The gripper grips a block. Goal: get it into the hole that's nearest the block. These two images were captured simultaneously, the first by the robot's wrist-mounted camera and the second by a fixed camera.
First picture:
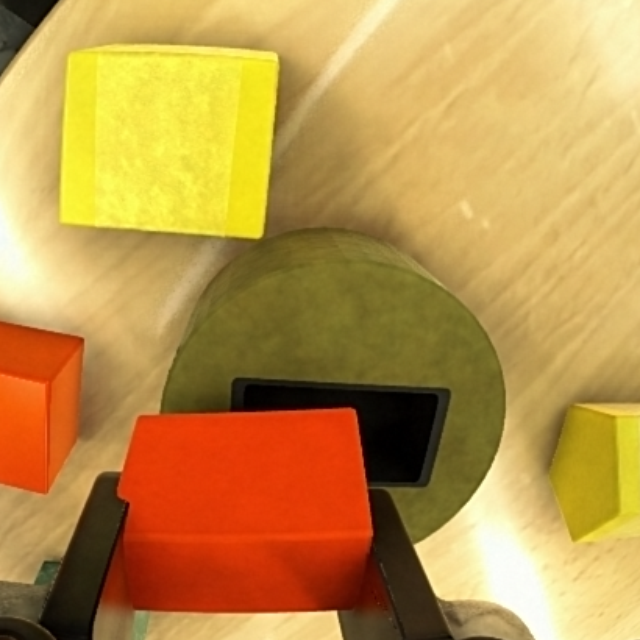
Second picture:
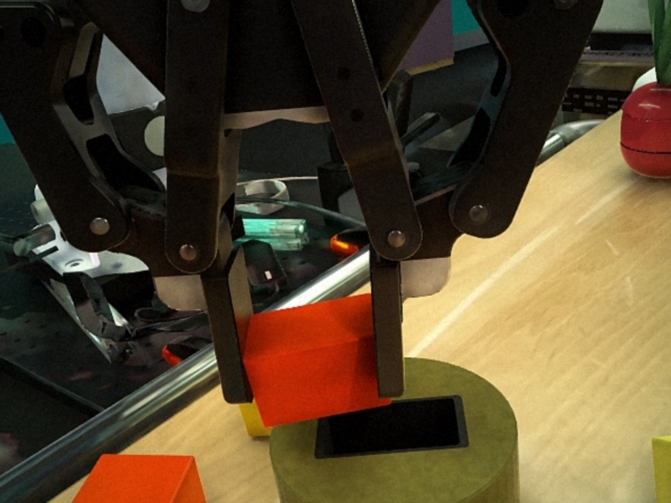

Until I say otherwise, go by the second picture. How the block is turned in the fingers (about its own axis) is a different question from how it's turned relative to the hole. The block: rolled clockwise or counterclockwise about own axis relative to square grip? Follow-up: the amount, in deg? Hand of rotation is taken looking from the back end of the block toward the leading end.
9 deg counterclockwise
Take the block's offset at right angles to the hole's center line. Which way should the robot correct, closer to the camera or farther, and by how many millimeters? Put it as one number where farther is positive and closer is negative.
-5 mm
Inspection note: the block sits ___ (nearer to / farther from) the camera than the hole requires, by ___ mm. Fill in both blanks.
Farther from, 5 mm
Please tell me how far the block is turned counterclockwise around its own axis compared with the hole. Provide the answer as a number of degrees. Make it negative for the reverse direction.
+7
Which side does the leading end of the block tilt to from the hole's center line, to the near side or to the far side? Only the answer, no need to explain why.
far side
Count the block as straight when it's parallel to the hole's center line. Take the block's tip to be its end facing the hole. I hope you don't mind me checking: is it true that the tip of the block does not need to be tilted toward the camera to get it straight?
No
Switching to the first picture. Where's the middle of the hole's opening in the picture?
[338, 436]
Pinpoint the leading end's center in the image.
[248, 446]
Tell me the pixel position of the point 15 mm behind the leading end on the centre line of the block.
[245, 515]
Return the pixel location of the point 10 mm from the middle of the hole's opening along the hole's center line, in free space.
[344, 463]
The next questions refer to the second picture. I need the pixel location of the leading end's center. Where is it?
[325, 391]
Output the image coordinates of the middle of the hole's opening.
[390, 425]
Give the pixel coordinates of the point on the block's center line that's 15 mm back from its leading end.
[317, 358]
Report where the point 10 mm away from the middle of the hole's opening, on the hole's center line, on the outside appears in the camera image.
[387, 397]
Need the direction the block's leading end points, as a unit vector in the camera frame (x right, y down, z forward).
[0.13, 0.73, 0.67]
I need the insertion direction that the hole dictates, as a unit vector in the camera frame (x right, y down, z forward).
[0.13, 0.90, 0.42]
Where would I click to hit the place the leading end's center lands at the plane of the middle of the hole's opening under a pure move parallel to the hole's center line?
[330, 423]
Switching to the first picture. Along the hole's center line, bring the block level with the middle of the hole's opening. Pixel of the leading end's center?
[249, 416]
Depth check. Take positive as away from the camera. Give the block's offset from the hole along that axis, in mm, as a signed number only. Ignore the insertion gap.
-7
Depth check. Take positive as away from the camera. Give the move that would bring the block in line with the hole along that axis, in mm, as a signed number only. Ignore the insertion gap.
+7
